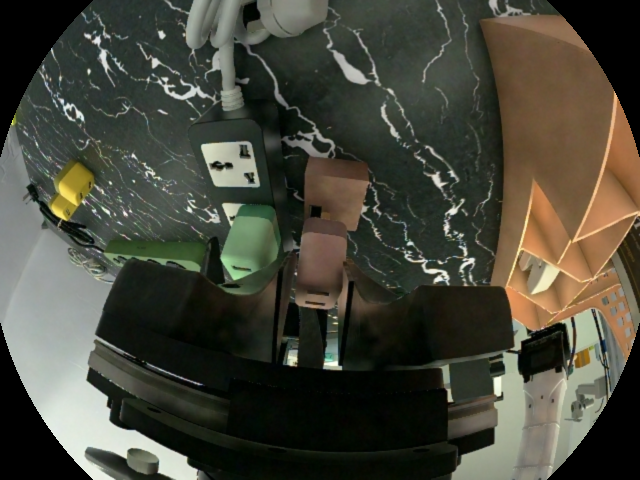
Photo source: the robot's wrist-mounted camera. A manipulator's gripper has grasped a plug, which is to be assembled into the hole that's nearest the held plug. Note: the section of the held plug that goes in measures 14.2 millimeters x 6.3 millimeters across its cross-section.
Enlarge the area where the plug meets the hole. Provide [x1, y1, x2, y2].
[290, 190, 390, 290]
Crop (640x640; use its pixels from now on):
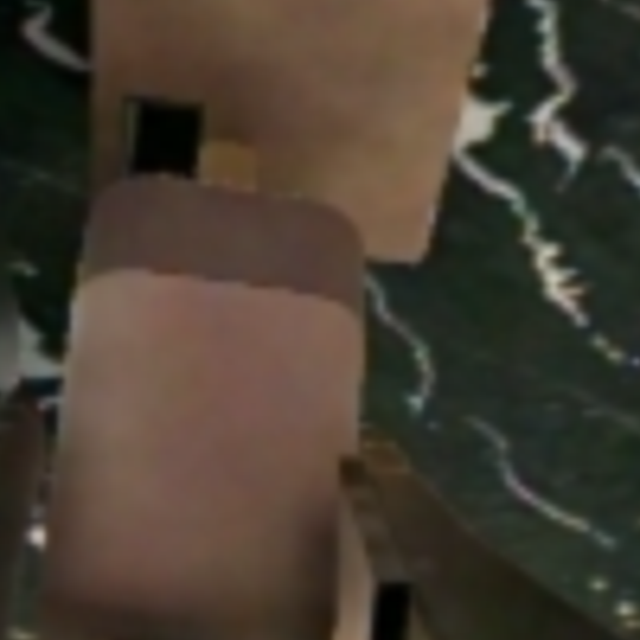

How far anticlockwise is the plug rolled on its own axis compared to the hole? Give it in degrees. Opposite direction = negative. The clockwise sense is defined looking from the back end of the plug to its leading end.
-4

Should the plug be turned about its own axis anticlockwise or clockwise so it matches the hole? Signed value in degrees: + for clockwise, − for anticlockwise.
-4

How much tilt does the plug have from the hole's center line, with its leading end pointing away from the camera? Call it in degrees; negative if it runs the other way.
-2
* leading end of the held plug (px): [221, 183]
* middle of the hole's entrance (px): [160, 156]
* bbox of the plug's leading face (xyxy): [186, 137, 258, 225]
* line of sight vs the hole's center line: 47 degrees
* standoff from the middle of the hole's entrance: 3.0 mm
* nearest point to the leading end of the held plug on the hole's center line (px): [157, 175]
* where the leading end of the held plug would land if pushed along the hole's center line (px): [223, 164]
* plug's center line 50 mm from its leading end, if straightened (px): [174, 580]
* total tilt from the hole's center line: 2 degrees
